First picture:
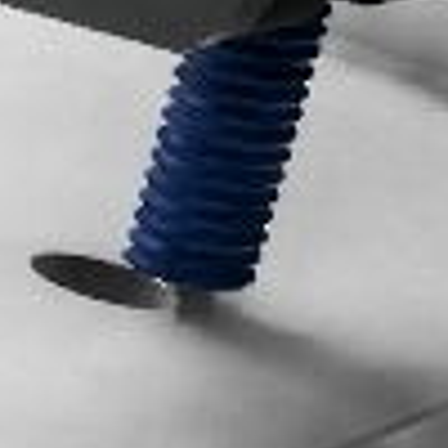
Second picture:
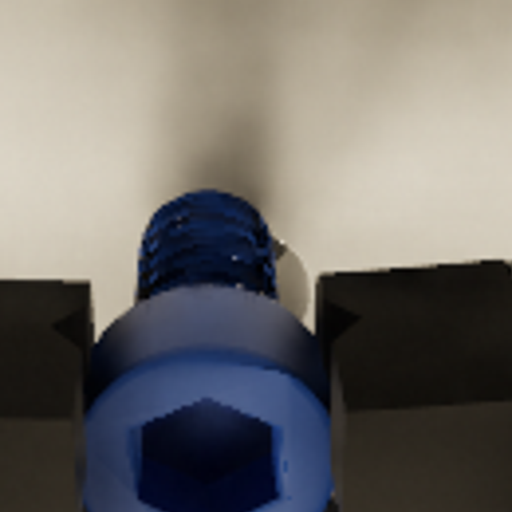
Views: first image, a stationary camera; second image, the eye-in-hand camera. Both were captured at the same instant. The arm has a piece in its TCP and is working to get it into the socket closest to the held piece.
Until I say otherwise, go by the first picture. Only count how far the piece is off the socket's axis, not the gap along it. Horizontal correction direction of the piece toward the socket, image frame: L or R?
L
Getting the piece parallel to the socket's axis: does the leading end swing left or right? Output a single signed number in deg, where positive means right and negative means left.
-1
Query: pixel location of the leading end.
(187, 271)
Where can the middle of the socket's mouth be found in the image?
(104, 279)
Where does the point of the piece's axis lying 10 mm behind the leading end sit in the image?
(231, 114)
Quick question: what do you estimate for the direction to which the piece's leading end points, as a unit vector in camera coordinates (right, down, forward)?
[-0.22, 0.91, 0.35]
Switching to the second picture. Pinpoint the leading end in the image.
(206, 246)
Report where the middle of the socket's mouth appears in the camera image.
(238, 295)
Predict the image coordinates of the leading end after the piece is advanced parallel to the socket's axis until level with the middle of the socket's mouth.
(206, 236)
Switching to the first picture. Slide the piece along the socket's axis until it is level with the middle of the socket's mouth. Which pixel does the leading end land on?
(178, 299)
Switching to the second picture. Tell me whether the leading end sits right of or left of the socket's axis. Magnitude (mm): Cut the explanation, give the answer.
2 mm left
